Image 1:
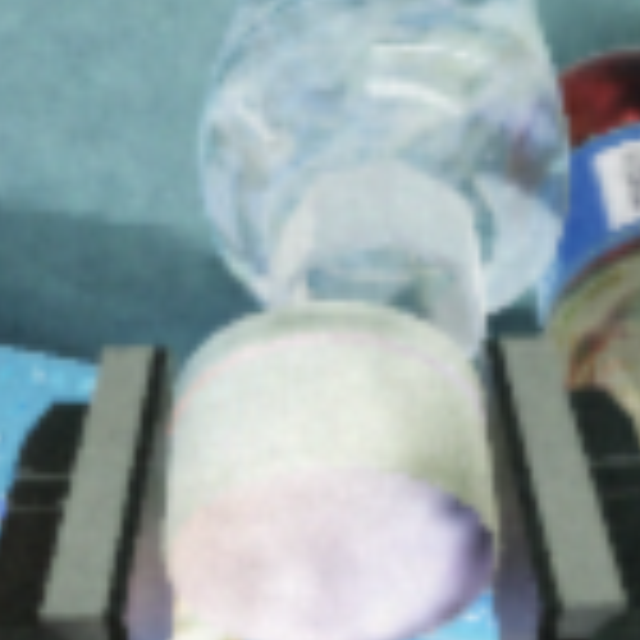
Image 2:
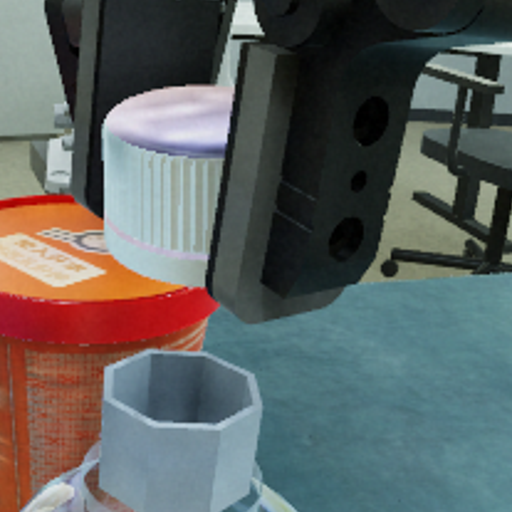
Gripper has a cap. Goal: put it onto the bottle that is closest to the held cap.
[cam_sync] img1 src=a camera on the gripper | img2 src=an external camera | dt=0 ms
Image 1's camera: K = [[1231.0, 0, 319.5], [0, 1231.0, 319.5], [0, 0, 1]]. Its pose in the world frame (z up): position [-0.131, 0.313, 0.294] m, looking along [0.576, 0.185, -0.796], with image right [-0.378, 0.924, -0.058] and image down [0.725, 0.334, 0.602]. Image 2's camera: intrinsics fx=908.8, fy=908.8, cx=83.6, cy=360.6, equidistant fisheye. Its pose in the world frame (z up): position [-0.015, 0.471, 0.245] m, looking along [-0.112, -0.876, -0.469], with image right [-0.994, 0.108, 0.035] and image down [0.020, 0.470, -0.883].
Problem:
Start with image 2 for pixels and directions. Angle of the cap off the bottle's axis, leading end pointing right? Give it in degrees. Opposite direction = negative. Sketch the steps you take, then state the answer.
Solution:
Leading end at (207, 236)
20 mm back along its center line: (209, 116)
If it were straight, that would be at (218, 112)
The difference has a component of 8.1 px left
At about 6.72 px/mm, that's 8.1 / 6.72 = 1.2 mm
Its back end leans asin(1.2 / 20) = 3° that way, so its leading end points right
Final answer: +3
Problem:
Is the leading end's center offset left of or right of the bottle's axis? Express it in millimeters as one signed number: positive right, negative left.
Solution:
+1.8
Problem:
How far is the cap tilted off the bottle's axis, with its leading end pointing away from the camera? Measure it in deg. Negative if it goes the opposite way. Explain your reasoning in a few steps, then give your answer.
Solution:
Leading end at (207, 236)
20 mm back along its center line: (209, 116)
If it were straight, that would be at (218, 112)
The difference has a component of 3.8 px toward the camera
At about 1.37 px/mm, that's 3.8 / 1.37 = 2.8 mm
Its back end leans asin(2.8 / 20) = 8° that way, so its leading end points away from the camera
Final answer: +8
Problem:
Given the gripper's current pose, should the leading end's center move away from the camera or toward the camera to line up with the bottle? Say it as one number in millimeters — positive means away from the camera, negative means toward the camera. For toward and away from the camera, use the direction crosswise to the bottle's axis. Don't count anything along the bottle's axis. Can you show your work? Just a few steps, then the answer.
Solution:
Image 2: leading end at (207, 236), bottle at (181, 386)
Image 1: leading end at (327, 410), bottle at (378, 324)
Let g be the gap along the axis, d the offset away from image 2's camera, and s the offset to the right in image 2
s ≈ 1.8 mm
In image 2 it looks 23.9 mm out along the axis: 0.87 g + 0.49 d = 23.9
In image 1 it looks 9.2 mm out along the axis: 0.6 g - 0.48 d - 0.63 s = 9.2
Solving: g = 23.2 mm, d = 7.5 mm
Final answer: -7.5
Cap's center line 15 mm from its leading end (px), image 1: (331, 528)
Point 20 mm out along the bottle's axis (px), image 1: (374, 434)
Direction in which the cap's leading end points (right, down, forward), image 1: [-0.02, -0.70, 0.71]
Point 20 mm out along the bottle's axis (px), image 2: (192, 271)
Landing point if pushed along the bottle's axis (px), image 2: (194, 365)
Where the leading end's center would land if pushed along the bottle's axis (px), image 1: (338, 282)
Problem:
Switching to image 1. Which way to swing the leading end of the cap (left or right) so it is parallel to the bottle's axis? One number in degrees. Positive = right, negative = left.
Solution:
+5
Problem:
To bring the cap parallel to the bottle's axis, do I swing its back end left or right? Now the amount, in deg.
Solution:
Left, 5°
